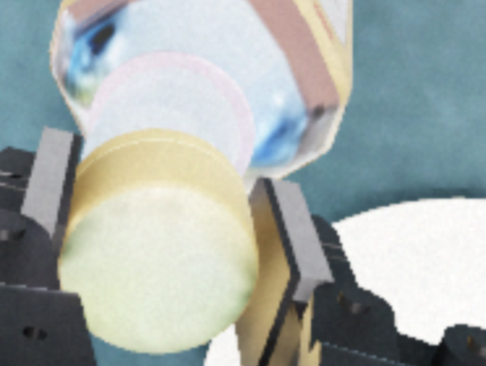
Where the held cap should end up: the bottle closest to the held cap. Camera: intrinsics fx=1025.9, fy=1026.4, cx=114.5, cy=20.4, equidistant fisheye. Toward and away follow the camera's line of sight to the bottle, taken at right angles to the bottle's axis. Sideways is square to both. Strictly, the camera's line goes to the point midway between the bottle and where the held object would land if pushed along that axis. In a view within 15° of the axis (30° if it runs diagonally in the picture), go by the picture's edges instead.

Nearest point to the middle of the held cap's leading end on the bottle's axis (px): (137, 202)
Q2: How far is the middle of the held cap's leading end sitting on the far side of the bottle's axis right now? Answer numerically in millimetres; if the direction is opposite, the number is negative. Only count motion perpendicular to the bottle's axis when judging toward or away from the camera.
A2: 0
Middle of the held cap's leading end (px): (155, 212)
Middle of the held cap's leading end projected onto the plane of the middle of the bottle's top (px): (168, 182)
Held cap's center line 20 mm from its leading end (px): (157, 271)
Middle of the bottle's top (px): (151, 173)
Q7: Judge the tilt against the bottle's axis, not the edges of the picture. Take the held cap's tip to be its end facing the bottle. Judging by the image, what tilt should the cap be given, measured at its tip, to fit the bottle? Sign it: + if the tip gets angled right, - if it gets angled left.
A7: 12°
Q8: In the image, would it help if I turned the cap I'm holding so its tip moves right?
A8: Yes
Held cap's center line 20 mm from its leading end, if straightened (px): (130, 268)
